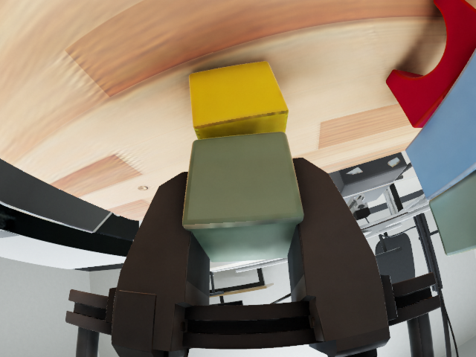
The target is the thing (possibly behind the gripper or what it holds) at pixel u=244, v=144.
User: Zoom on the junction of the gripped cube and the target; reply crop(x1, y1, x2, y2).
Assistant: crop(150, 80, 350, 280)
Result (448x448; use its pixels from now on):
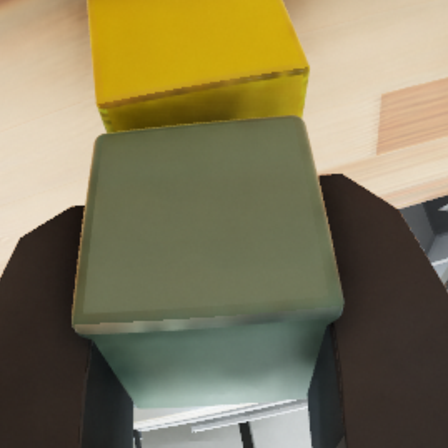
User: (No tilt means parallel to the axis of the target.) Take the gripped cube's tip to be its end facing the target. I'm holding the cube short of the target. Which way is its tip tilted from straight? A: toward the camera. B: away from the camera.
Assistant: B
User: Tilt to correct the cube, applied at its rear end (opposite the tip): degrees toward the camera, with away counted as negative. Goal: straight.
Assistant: -13°
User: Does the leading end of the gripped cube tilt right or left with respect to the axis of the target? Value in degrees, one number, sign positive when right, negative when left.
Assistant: 7
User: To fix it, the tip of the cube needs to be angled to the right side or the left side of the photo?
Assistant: It needs to be angled to the left side.
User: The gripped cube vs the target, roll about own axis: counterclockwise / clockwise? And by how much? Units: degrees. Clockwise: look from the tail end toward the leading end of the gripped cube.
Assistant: Counterclockwise, 2°
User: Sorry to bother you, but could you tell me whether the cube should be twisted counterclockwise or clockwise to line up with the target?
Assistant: Clockwise
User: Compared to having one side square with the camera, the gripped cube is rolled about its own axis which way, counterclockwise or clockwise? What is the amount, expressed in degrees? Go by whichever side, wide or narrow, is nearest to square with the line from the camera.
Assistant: Counterclockwise, 4°
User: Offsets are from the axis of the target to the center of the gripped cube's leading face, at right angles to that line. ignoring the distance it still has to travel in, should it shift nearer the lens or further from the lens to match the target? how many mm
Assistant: nearer the lens, 2 mm
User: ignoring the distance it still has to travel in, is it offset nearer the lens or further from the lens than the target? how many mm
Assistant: further from the lens, 2 mm
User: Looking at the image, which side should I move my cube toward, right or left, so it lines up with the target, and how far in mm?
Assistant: Right, 2 mm
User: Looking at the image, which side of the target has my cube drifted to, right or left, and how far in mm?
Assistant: Left, 2 mm
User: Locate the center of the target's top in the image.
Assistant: (210, 144)
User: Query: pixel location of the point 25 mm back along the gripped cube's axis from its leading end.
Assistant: (214, 342)
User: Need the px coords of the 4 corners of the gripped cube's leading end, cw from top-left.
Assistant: (92, 129), (304, 108), (298, 237), (137, 251)
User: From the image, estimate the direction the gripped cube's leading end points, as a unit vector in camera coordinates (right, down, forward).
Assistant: [-0.02, -0.80, 0.60]
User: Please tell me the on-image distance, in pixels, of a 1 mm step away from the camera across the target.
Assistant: 3.5
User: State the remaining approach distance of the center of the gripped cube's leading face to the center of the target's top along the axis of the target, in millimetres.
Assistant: 6 mm
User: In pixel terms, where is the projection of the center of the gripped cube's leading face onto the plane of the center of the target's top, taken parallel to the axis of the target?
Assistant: (201, 155)
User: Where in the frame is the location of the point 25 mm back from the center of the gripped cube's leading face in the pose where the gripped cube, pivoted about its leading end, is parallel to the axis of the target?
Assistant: (242, 350)
